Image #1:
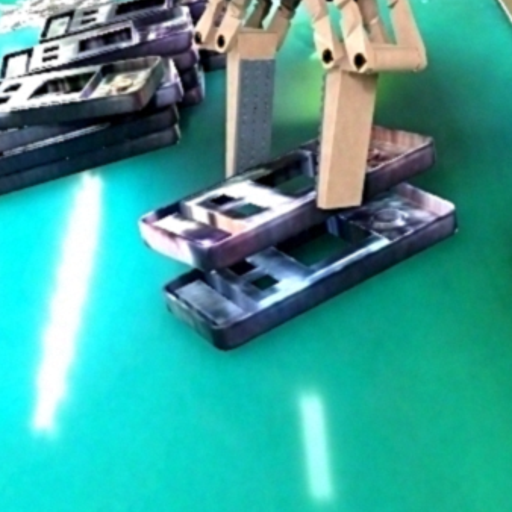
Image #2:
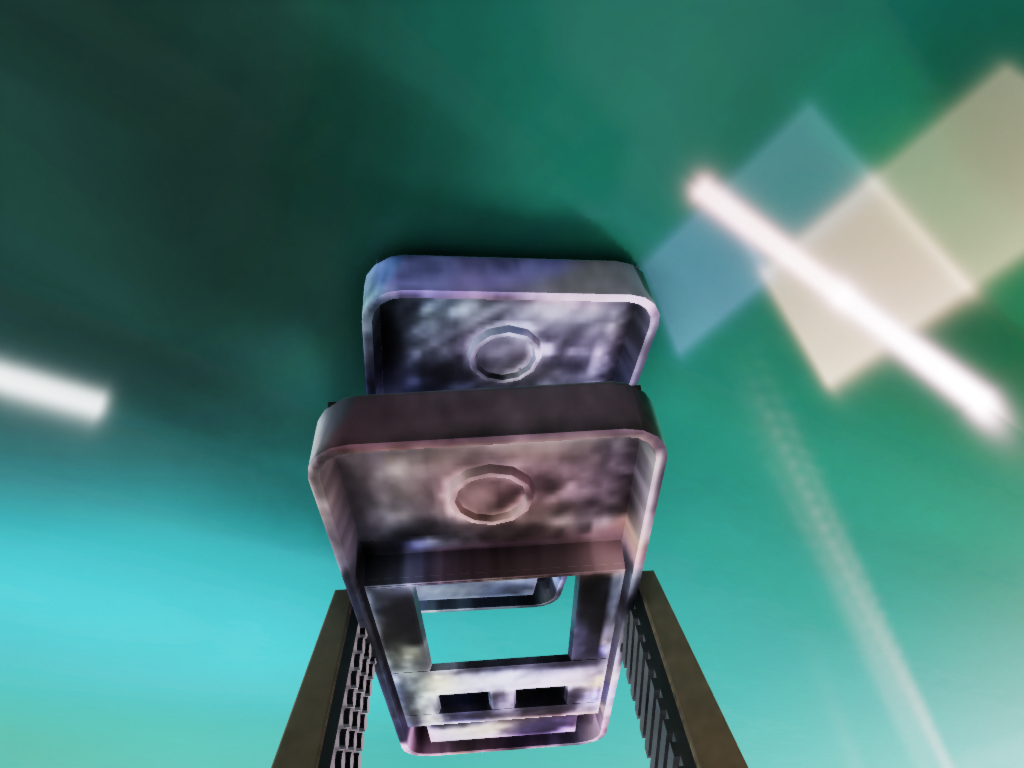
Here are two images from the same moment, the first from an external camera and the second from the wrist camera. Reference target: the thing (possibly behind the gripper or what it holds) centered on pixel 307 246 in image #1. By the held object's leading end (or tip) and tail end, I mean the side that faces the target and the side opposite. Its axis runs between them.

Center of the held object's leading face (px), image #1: (291, 203)
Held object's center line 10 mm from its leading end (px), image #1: (288, 183)
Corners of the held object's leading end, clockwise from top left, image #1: (138, 245), (357, 144), (443, 163), (211, 276)
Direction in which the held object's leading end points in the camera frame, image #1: [0.22, 0.91, 0.36]
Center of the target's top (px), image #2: (488, 498)
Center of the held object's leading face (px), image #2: (496, 592)
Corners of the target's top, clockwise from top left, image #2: (357, 290), (672, 296), (557, 608), (380, 617)
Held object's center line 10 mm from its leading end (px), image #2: (498, 634)
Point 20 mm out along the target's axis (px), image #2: (495, 572)
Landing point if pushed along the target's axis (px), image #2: (488, 504)
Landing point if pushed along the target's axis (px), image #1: (302, 249)

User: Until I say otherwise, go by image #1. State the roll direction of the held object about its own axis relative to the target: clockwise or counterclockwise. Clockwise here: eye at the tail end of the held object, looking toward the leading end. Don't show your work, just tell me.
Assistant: Counterclockwise

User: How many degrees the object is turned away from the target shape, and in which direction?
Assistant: 7° counterclockwise

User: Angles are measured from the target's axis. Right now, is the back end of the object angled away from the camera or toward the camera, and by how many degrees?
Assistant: Away from the camera, 4 degrees

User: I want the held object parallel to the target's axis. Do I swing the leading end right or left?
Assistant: Right

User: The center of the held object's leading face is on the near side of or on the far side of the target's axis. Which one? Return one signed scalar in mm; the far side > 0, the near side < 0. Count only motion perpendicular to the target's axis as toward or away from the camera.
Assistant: -1.4

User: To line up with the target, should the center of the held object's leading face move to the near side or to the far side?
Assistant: Far side

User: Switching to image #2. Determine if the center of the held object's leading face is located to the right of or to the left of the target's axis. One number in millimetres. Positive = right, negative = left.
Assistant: -0.3

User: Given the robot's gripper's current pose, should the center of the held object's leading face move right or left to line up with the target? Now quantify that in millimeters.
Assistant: 0.3 mm right
